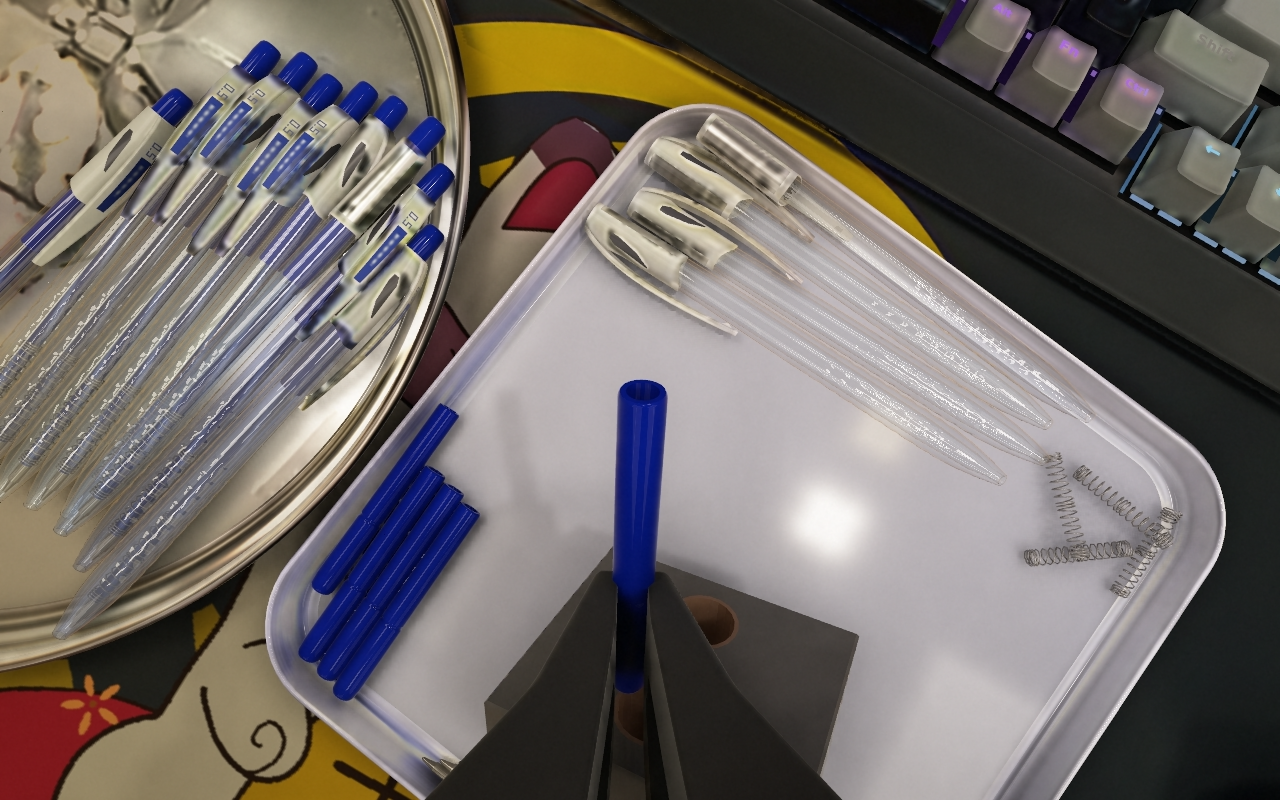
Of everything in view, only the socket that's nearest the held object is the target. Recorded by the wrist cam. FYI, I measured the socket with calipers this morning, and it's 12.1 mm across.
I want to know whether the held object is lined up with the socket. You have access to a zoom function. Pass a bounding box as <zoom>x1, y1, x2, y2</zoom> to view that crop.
<zoom>480, 490, 790, 800</zoom>
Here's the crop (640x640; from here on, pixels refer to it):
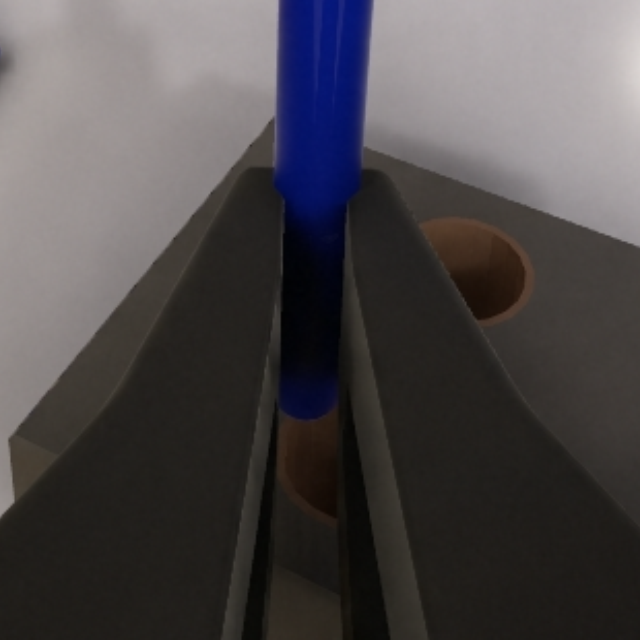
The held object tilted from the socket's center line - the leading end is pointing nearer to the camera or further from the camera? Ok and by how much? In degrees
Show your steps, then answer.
If it were straight, the held object would be seen about 40° from end-on
It's seen about 36° from end-on
Its tail end leans 40 - 36 = 4° nearer to the camera, so its leading end points further from the camera
Answer: 4° further
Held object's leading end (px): (306, 395)
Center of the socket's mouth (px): (357, 454)
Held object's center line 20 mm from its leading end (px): (315, 221)
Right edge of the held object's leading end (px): (343, 398)
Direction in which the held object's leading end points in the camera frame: [-0.04, 0.85, 0.53]
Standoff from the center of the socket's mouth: 6.6 mm
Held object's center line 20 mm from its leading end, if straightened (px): (315, 207)
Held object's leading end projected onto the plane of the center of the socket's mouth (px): (303, 450)
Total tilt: 4°
